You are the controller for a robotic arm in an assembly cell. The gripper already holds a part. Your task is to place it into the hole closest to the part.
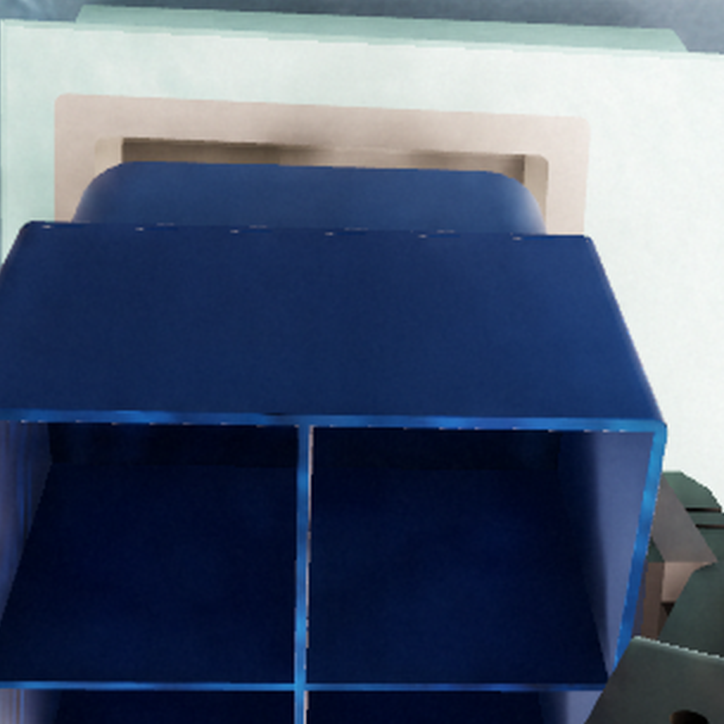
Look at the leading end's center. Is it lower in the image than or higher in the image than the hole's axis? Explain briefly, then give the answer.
Leading end at (310, 367), hole at (316, 367)
Gap along the axis ≈ 14.9 mm
Pushed straight in, it lands at (312, 346)
Its miss has a component of 21.1 px up in the image
Scale that way ≈ 6.58 px/mm
Offset = 21.1 / 6.58 = 3.2 mm
So: higher
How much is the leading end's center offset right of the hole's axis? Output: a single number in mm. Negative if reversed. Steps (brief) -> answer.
Leading end at (310, 367), hole at (316, 367)
Gap along the axis ≈ 14.9 mm
Pushed straight in, it lands at (312, 346)
Its miss has a component of 4.0 px left
Scale that way ≈ 6.72 px/mm
Offset = 4.0 / 6.72 = 0.6 mm
So: -0.6
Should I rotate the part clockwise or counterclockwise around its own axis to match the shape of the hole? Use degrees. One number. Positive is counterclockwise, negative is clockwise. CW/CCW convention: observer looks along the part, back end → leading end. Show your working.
Across its leading end, its midline runs from (89, 363) to (526, 371)
Matched to the hole, that would run from (89, 360) to (526, 374)
So it's rolled about 1° counterclockwise
So: -1
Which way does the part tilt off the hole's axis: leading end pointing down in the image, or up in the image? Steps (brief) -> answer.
Leading end at (310, 367)
50 mm back along its center line: (302, 619)
If it were straight, that would be at (300, 472)
The difference has a component of 157.5 px down in the image
At about 9.41 px/mm, that's 157.5 / 9.41 = 16.7 mm
Its back end leans asin(16.7 / 50) = 20° that way, so its leading end points up in the image
So: up
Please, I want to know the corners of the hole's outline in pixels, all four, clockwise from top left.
(94, 135), (549, 155), (521, 583), (92, 572)
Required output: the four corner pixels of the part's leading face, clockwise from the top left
(72, 157), (549, 171), (507, 541), (103, 537)
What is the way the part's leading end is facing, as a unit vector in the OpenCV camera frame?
[-0.04, -0.49, 0.87]
